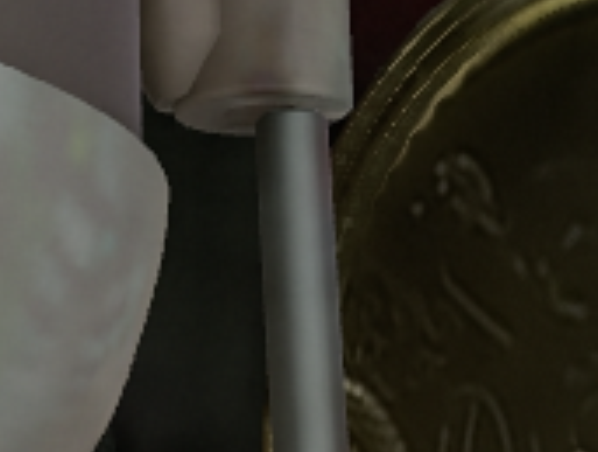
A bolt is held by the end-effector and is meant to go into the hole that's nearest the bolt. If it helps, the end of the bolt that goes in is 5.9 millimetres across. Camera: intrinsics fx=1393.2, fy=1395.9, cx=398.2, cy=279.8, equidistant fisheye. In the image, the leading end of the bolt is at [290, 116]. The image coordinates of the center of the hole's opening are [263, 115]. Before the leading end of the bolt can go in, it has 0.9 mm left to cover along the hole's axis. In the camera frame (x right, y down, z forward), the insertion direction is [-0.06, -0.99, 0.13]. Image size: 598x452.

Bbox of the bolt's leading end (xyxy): [254, 104, 327, 128]
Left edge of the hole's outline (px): [224, 117]
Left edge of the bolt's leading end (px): [254, 118]
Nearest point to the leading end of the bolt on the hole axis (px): [263, 126]
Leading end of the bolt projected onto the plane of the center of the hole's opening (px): [290, 105]
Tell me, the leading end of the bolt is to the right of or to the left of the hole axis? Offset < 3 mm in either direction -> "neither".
neither
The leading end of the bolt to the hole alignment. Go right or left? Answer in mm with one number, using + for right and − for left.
-2.3
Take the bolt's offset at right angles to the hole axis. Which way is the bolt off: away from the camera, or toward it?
toward
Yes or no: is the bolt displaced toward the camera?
Yes
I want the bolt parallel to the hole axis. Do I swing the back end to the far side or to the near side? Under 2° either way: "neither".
Far side
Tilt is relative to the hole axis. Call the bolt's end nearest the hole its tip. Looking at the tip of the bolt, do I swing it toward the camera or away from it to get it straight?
Toward
